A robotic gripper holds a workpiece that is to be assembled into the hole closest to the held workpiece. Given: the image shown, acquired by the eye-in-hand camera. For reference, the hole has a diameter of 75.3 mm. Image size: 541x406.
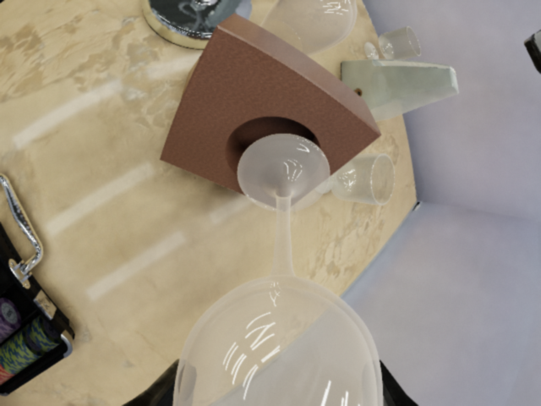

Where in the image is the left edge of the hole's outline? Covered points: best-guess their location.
(225, 156)
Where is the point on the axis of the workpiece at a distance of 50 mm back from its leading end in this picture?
(283, 220)
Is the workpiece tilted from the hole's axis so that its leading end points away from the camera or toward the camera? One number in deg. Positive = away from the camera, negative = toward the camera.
+14
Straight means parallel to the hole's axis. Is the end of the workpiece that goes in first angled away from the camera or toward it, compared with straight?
away
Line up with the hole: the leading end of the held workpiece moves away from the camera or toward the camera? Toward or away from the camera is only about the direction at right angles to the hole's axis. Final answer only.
toward
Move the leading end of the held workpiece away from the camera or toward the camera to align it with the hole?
toward
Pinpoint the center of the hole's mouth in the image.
(273, 157)
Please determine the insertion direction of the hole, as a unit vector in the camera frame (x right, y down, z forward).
[0.05, -0.80, 0.59]
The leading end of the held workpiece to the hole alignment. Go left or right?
left
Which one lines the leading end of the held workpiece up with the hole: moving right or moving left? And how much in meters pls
left, 0.0088 m
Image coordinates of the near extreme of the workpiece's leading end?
(285, 132)
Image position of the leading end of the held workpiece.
(283, 175)
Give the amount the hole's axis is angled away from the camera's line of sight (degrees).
43°
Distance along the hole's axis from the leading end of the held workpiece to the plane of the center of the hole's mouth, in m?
0.0095 m
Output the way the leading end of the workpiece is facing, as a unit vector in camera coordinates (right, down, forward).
[0.05, -0.63, 0.77]
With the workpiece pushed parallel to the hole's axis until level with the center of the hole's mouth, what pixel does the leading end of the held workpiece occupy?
(283, 166)
